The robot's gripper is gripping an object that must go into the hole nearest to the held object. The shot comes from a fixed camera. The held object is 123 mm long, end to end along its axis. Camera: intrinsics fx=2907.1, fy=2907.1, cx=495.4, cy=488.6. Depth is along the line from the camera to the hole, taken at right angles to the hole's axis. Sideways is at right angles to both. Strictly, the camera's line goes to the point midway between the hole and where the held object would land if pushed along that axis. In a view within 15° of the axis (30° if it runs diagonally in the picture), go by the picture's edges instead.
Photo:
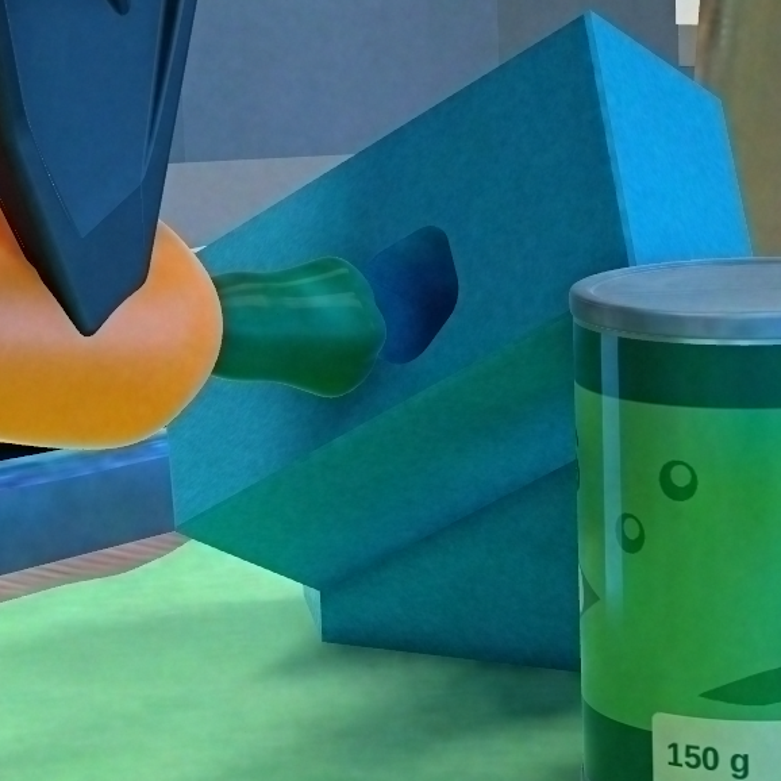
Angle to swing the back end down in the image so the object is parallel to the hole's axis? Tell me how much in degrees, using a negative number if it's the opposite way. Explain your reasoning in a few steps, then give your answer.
Leading end at (359, 329)
50 mm back along its center line: (64, 317)
If it were straight, that would be at (76, 183)
The difference has a component of 123.0 px down in the image
At about 8.54 px/mm, that's 123.0 / 8.54 = 14.4 mm
Its back end leans asin(14.4 / 50) = 17° that way, so its leading end points up in the image
So: -17

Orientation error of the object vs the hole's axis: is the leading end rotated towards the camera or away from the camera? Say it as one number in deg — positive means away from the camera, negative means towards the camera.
8

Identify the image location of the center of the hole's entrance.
(405, 295)

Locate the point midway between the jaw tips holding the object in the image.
(33, 309)

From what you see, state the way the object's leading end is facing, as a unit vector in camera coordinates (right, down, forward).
[0.65, -0.01, 0.76]

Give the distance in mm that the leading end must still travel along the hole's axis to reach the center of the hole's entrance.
4.7 mm

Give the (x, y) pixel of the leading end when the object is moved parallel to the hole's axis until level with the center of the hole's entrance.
(383, 341)

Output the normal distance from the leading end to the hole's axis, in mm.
6.7 mm
